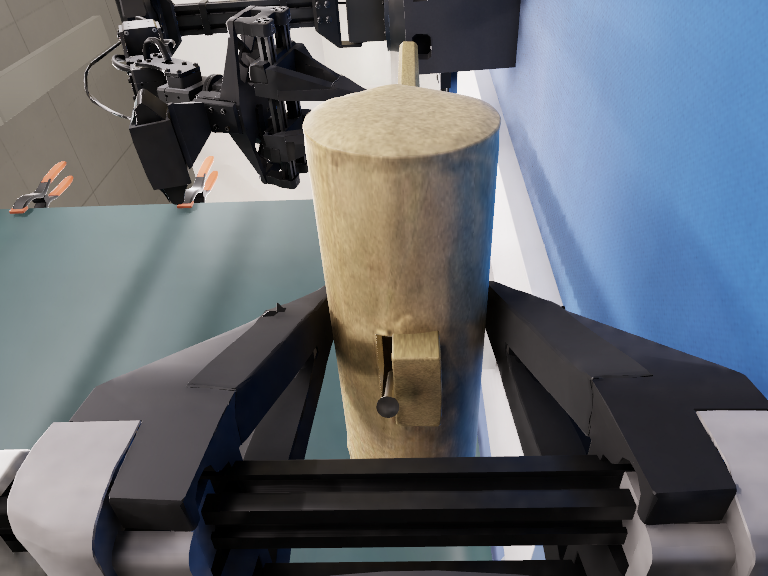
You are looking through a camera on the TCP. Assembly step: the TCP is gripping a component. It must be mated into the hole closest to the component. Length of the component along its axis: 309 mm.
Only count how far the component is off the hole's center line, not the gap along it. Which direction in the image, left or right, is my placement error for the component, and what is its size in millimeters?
Left, 9 mm
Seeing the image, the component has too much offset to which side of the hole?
The left
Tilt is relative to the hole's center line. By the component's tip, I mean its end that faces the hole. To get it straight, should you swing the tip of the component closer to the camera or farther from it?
closer
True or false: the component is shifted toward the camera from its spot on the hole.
True
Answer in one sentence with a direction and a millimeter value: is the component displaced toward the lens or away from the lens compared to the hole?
It is displaced 6 mm toward the lens.
